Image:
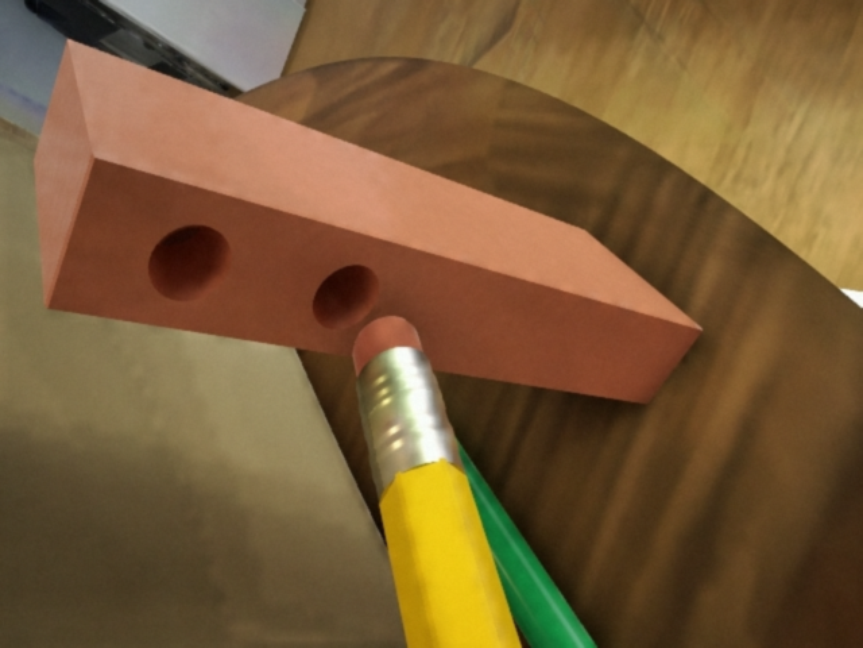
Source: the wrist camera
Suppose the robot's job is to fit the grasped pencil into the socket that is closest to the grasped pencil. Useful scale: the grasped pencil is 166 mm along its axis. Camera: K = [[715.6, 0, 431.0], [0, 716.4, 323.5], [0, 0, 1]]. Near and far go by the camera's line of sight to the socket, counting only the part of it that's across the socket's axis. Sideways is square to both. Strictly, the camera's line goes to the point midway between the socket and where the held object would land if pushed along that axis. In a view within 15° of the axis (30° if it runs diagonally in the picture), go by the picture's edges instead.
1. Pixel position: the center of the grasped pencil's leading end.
(383, 338)
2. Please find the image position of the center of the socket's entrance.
(346, 298)
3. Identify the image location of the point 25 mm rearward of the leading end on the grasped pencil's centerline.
(443, 565)
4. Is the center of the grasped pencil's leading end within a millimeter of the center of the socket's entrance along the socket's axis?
no
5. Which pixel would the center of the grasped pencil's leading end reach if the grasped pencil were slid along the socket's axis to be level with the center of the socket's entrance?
(345, 278)
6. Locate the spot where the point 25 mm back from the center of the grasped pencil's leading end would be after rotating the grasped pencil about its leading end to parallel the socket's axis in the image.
(512, 540)
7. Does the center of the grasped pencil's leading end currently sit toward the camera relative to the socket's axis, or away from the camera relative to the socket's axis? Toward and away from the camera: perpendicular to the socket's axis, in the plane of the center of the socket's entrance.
toward
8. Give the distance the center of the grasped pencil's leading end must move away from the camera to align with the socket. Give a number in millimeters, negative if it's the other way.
2.4
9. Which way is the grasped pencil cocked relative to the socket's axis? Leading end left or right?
right
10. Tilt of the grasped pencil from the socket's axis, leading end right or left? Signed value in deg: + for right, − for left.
12
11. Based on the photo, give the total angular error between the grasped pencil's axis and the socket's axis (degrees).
12°
